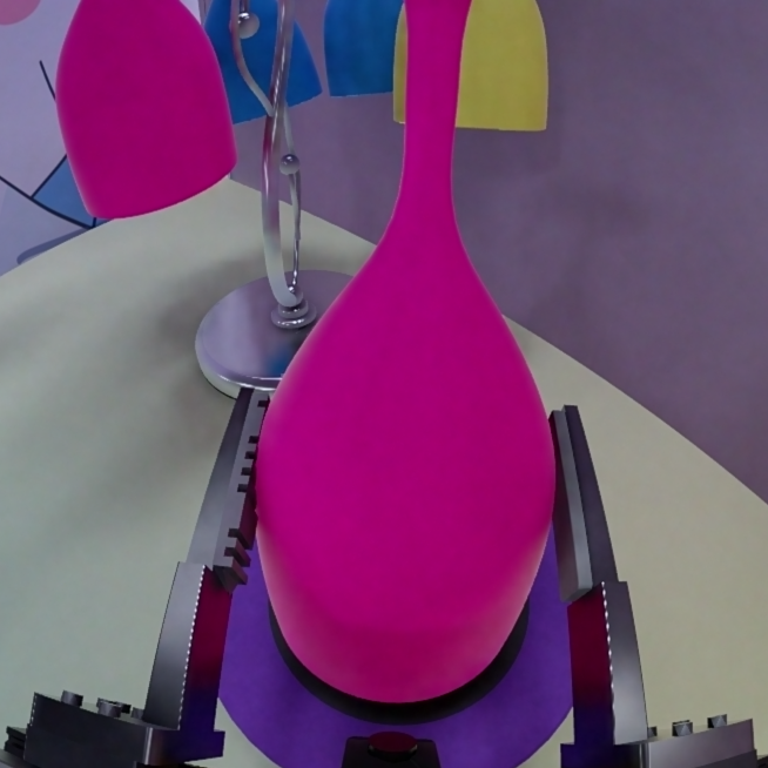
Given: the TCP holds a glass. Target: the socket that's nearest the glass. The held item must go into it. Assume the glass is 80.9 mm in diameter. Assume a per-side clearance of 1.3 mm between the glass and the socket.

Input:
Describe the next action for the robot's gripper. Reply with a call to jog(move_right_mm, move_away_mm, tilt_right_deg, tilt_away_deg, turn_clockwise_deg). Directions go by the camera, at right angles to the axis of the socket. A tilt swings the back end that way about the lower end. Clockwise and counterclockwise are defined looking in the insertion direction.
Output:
jog(1.7, 4.6, 0, -7, 0)
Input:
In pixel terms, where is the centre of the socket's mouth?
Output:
(399, 593)
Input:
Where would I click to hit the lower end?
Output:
(395, 587)
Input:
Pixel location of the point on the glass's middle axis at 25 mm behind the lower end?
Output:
(398, 545)
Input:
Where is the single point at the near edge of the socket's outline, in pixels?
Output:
(390, 704)
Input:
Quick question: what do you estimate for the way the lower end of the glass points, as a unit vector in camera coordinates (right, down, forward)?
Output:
[-0.03, 0.72, 0.69]
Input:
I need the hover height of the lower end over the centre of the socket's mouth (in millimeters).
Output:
16.4
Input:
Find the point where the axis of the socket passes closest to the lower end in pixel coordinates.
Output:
(401, 575)
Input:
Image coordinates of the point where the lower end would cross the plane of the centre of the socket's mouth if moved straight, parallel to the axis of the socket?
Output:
(394, 604)
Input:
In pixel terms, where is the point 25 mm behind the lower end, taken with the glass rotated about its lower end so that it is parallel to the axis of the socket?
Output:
(397, 554)
